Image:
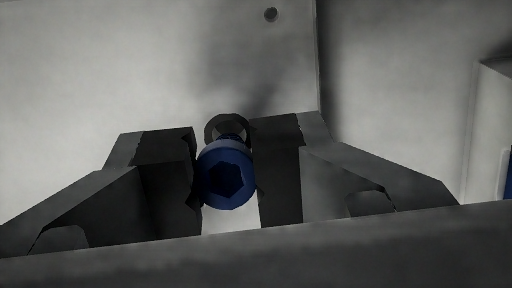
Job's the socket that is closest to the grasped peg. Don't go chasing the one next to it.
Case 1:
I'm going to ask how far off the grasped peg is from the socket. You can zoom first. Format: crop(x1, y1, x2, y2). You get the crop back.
crop(150, 70, 310, 230)
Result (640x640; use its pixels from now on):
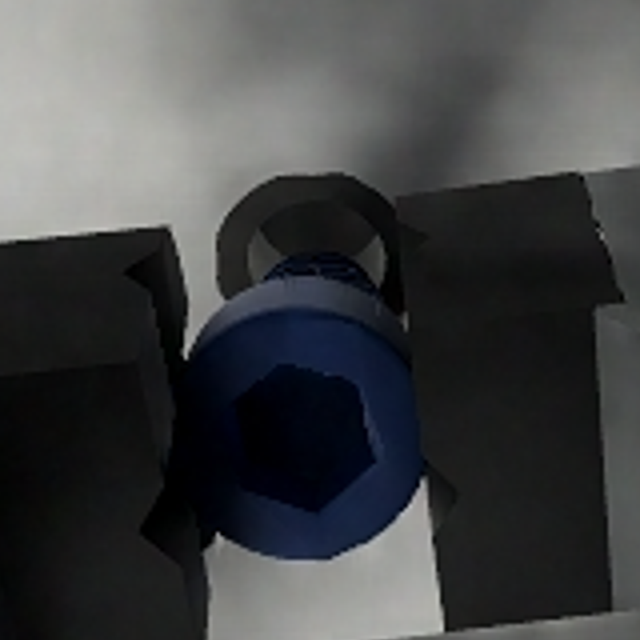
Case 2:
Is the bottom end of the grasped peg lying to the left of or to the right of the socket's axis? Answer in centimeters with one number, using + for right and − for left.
0.02
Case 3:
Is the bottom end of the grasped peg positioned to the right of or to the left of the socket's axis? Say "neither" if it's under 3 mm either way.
neither
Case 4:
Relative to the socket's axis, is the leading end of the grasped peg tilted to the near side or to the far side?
Far side
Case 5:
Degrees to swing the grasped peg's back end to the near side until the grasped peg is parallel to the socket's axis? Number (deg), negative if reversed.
-13
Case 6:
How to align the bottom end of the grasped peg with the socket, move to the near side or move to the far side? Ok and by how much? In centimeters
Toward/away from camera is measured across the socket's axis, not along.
0.25 cm to the near side
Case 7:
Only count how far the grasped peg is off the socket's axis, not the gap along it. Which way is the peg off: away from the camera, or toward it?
away
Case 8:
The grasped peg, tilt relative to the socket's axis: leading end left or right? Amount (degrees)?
1 degree right
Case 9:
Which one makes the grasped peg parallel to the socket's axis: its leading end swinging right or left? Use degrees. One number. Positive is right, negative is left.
-1
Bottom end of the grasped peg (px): (318, 311)
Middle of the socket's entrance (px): (316, 264)
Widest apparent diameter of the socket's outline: 139 px
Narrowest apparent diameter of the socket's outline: 126 px
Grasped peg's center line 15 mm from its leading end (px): (309, 369)
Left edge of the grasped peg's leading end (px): (253, 308)
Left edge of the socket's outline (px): (246, 261)
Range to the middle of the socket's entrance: 11.2 cm
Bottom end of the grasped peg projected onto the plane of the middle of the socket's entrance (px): (318, 299)
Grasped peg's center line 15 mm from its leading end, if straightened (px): (313, 427)
